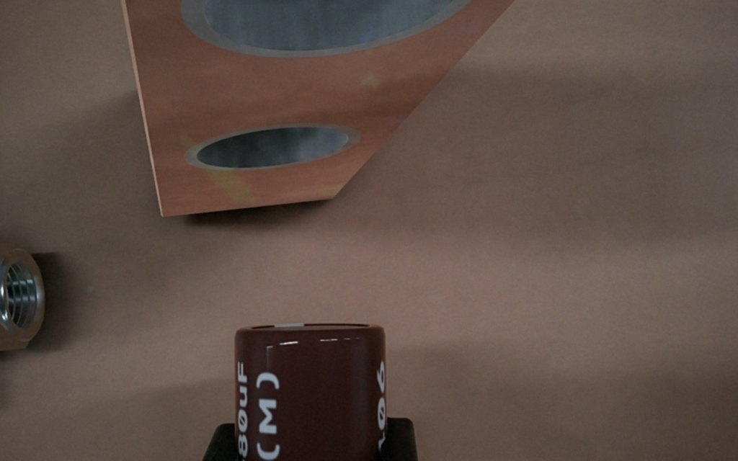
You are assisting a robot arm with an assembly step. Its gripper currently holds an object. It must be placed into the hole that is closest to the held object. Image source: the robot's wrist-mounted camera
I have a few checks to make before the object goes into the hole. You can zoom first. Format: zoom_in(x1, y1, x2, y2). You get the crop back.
zoom_in(80, 21, 520, 461)
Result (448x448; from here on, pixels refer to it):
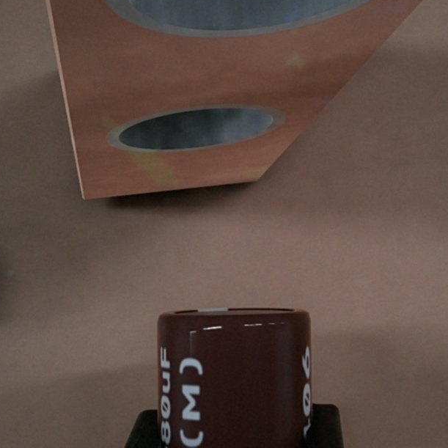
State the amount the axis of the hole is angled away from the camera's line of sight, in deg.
76.3
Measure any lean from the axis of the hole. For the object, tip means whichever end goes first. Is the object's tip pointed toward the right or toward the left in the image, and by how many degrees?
Toward the right, 7.2°
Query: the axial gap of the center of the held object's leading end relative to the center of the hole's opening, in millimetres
35.7
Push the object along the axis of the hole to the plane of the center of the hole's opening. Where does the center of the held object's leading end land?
(209, 128)
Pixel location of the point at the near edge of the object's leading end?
(234, 315)
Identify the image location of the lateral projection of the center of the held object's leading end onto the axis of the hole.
(221, 312)
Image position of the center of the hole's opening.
(196, 130)
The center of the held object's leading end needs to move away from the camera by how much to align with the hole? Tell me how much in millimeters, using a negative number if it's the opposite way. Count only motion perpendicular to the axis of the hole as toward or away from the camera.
0.4
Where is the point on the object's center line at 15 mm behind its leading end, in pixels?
(235, 390)
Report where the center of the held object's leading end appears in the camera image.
(234, 310)
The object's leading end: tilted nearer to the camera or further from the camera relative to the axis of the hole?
Nearer
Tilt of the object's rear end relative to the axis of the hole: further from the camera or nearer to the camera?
Further
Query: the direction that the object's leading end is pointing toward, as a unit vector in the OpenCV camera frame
[-0.02, -1.00, 0.07]
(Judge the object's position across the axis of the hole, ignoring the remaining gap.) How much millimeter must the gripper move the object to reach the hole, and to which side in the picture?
2.4 mm to the left
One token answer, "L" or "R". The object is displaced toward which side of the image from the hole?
R
